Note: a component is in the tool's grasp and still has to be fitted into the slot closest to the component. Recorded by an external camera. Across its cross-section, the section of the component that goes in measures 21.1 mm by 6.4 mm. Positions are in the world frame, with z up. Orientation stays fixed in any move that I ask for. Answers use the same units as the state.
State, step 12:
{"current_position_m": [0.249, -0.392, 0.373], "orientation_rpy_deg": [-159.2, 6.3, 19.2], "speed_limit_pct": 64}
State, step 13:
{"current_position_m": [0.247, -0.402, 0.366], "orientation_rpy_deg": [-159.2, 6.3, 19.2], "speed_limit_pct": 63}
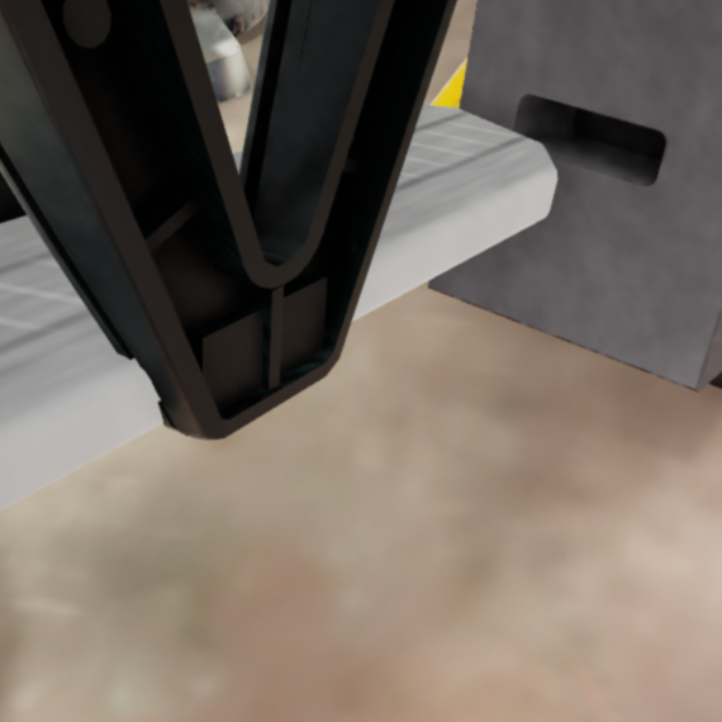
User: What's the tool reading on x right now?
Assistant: 0.247
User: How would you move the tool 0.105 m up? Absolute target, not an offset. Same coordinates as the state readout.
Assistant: [0.247, -0.402, 0.471]
